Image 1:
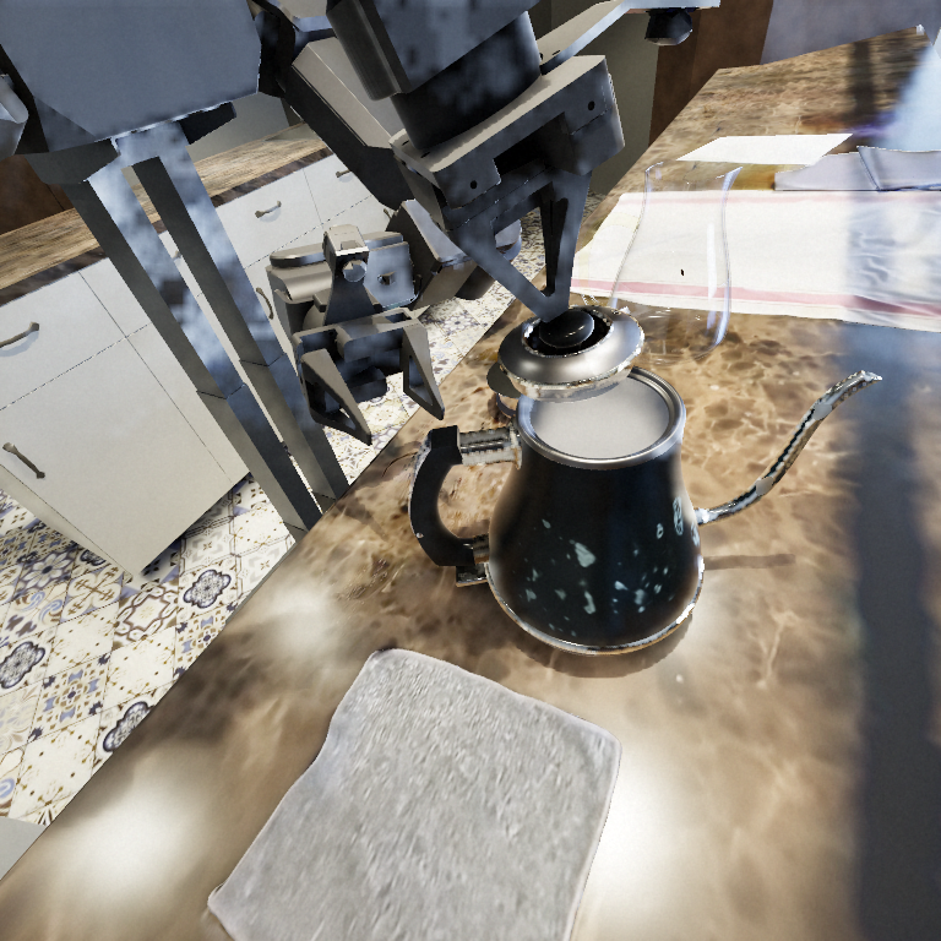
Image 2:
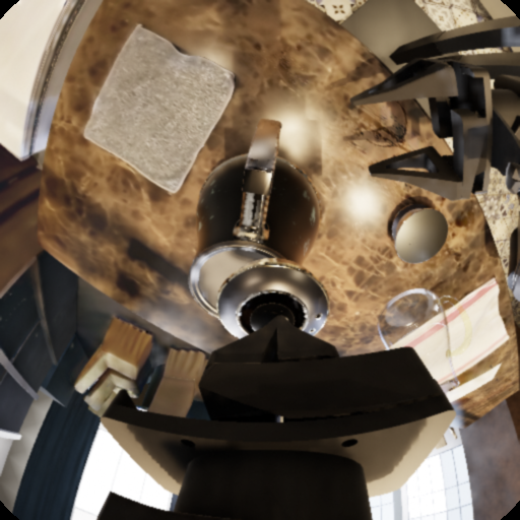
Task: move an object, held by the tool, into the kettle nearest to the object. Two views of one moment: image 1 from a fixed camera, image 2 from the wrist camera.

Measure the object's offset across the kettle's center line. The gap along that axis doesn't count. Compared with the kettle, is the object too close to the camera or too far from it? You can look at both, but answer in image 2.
Too close
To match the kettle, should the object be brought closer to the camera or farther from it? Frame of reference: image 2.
Farther
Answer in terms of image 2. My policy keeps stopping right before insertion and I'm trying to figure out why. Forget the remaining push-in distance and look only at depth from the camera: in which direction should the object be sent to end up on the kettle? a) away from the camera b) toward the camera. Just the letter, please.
a
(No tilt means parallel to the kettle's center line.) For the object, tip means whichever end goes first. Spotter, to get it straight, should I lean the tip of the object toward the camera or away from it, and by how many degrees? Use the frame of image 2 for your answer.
Toward the camera, 6°
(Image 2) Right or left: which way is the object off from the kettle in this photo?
It's off to the right.
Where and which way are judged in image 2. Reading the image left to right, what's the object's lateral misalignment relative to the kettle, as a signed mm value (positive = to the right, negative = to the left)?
+24 mm
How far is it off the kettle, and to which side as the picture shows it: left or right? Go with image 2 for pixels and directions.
24 mm to the right
